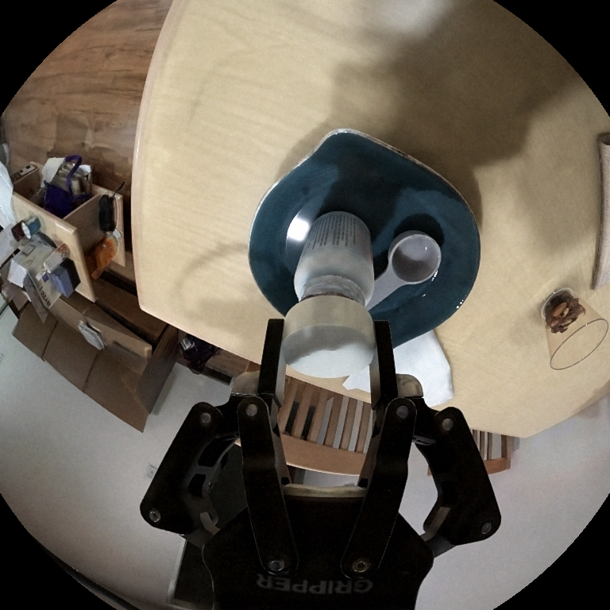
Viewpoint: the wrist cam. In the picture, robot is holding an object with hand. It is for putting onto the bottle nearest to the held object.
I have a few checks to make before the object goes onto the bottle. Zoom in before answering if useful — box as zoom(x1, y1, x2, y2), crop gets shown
zoom(240, 230, 370, 360)
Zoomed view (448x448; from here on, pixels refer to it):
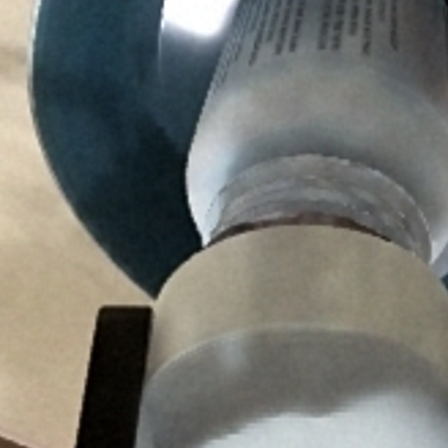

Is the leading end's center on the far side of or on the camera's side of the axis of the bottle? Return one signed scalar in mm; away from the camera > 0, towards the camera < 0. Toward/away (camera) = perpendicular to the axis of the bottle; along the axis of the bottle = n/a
-6

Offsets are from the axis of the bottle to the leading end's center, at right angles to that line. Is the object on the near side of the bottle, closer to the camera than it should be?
Yes

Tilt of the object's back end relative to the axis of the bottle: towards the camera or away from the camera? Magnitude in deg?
1° towards

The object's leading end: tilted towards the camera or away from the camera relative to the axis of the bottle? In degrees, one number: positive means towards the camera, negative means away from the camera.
-1
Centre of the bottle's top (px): (311, 299)
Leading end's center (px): (304, 336)
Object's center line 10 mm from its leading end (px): (303, 393)
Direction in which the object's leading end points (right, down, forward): [0.07, -0.70, 0.71]

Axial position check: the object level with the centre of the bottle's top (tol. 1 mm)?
No
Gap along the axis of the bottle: 13 mm
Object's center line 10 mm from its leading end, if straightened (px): (296, 392)
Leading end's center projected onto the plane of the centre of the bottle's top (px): (313, 273)
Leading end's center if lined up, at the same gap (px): (302, 362)
